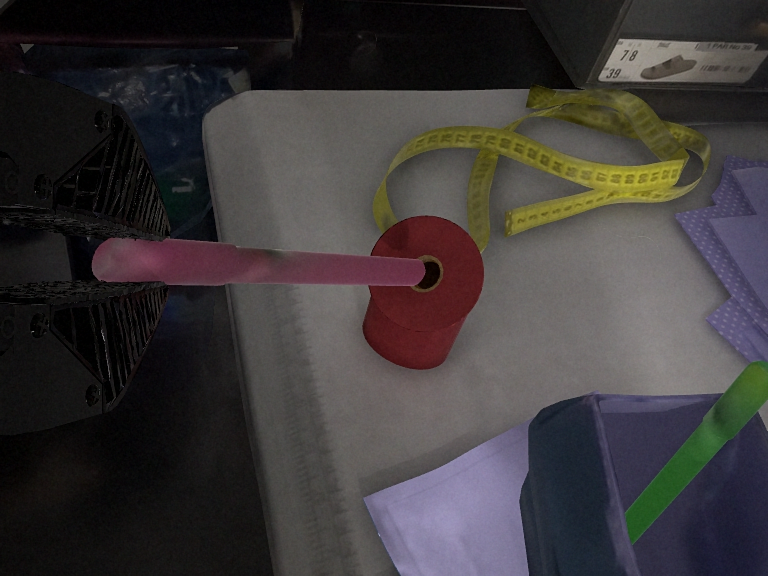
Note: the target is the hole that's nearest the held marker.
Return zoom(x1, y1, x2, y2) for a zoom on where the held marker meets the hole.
zoom(350, 220, 480, 350)
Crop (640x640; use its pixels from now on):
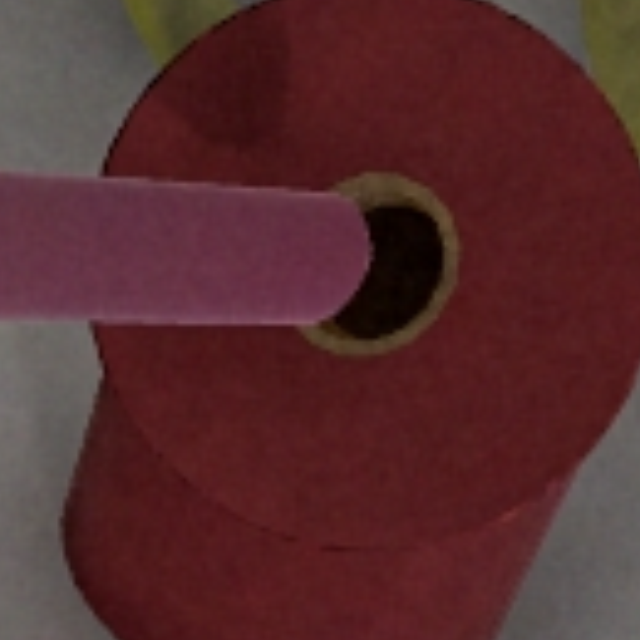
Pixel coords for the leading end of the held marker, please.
(339, 257)
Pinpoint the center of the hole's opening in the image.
(369, 265)
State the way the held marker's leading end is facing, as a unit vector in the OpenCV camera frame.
[0.60, 0.01, 0.80]
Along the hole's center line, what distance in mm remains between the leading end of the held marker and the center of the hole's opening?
Unclear when looking along the axis: about 0 to 26 mm. A side view would settle it.
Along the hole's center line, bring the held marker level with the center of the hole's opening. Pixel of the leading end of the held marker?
(348, 261)
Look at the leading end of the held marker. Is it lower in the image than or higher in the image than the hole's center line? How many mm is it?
0 mm
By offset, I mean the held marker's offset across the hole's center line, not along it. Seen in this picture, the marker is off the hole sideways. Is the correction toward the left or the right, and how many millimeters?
Toward the right, 2 mm
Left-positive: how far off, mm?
2 mm
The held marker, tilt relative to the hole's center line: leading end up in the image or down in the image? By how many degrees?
1° down
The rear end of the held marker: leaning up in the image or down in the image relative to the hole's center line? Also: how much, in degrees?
1° up
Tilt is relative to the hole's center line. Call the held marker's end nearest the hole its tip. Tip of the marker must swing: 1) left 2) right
1
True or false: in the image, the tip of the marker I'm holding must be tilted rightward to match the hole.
False
